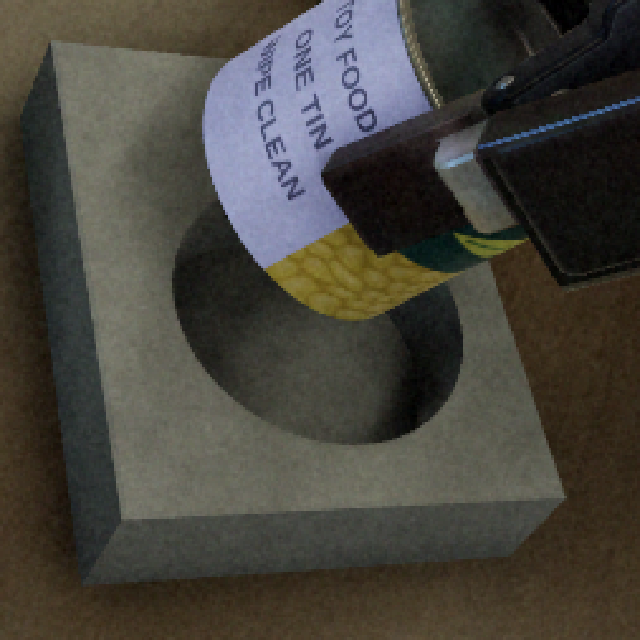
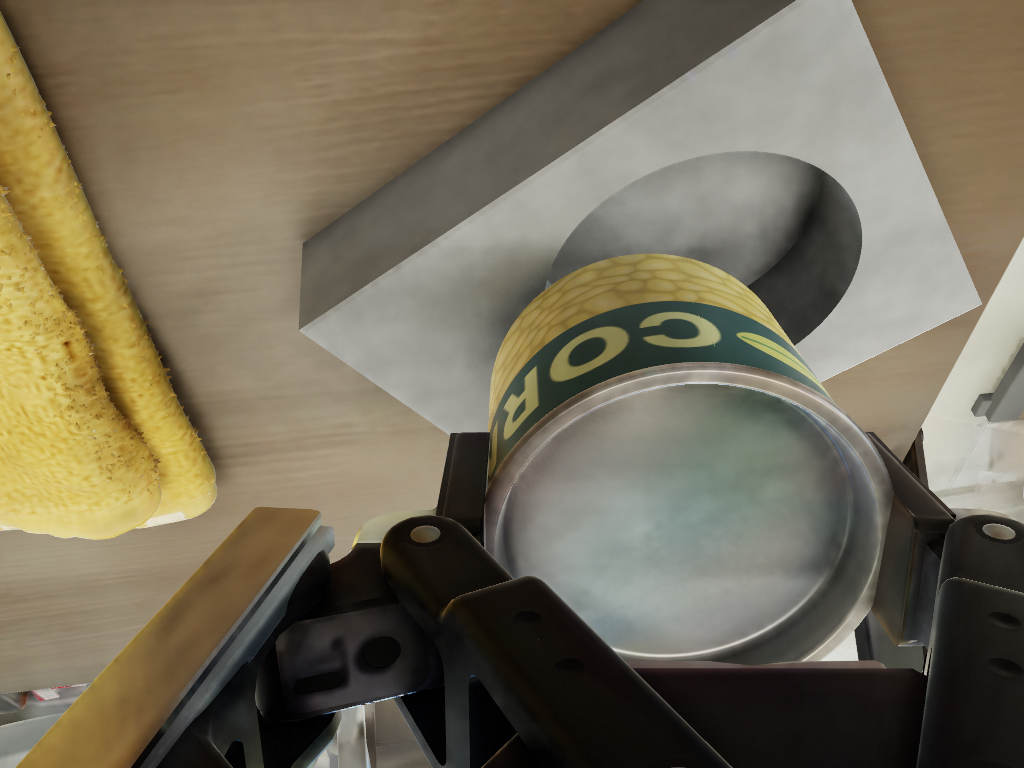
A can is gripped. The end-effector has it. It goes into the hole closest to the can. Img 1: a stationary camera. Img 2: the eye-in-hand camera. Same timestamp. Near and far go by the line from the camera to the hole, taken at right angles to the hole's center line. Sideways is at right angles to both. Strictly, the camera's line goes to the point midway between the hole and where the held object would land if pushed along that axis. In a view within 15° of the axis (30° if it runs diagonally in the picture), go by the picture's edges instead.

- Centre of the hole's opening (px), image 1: (322, 307)
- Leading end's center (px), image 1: (310, 184)
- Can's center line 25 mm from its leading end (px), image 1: (396, 135)
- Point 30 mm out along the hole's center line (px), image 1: (376, 226)
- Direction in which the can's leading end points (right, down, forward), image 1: [-0.77, 0.43, 0.47]
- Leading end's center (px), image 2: (639, 396)
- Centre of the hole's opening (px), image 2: (701, 286)
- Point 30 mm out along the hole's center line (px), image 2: (742, 394)
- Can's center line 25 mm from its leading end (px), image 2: (656, 456)
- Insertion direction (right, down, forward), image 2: [-0.12, -0.76, 0.64]
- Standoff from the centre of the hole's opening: 15 mm
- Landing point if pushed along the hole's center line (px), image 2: (625, 344)
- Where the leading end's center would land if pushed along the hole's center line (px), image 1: (285, 226)
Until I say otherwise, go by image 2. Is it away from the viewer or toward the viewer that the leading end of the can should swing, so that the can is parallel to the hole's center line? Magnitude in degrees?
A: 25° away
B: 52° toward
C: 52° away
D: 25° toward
D
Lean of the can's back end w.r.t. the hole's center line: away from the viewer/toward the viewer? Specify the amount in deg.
25° toward
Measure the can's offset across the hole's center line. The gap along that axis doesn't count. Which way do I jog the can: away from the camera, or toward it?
toward
